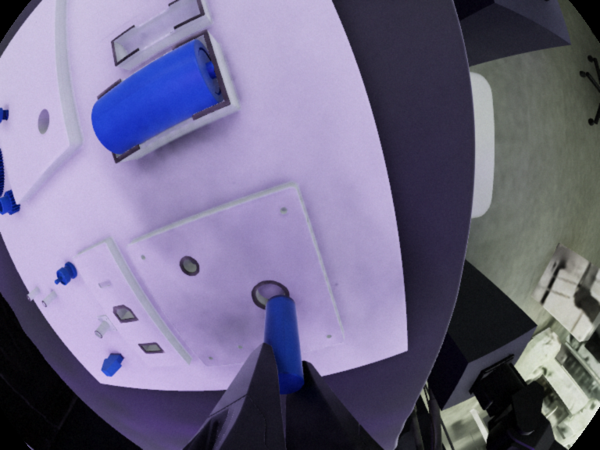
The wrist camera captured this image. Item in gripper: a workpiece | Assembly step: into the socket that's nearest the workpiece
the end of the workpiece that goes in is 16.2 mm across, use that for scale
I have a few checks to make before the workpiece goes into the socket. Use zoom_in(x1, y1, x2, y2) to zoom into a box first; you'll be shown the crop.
zoom_in(190, 250, 360, 420)
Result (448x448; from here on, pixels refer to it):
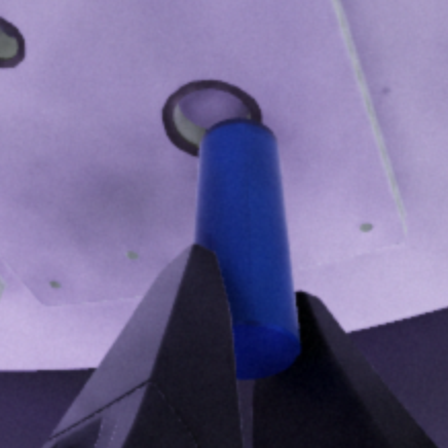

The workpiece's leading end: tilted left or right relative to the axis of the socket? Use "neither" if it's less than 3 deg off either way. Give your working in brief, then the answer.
Leading end at [239, 148]
30 mm back along its center line: [241, 257]
If it were straight, that would be at [234, 260]
The difference has a component of 7.2 px right
At about 6.07 px/mm, that's 7.2 / 6.07 = 1.2 mm
Its rear end leans asin(1.2 / 30) = 2° that way, so its leading end points left
So: neither

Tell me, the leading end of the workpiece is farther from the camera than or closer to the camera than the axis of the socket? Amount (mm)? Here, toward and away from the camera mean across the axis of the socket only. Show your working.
Leading end at [239, 148], socket at [212, 121]
Gap along the axis ≈ 10.6 mm
Pushed straight in, it lands at [240, 117]
Its miss has a component of 6.4 px closer to the camera
Scale that way ≈ 3.62 px/mm
Offset = 6.4 / 3.62 = 1.8 mm
So: closer, 1.8 mm

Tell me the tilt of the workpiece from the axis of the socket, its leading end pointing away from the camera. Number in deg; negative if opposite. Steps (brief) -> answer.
If it were straight, the workpiece would be seen about 40° from end-on
It's seen about 38° from end-on
Its rear end leans 40 - 38 = 2° closer to the camera, so its leading end points farther from the camera
So: 2
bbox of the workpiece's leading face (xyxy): [199, 116, 279, 177]
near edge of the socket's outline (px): [214, 88]
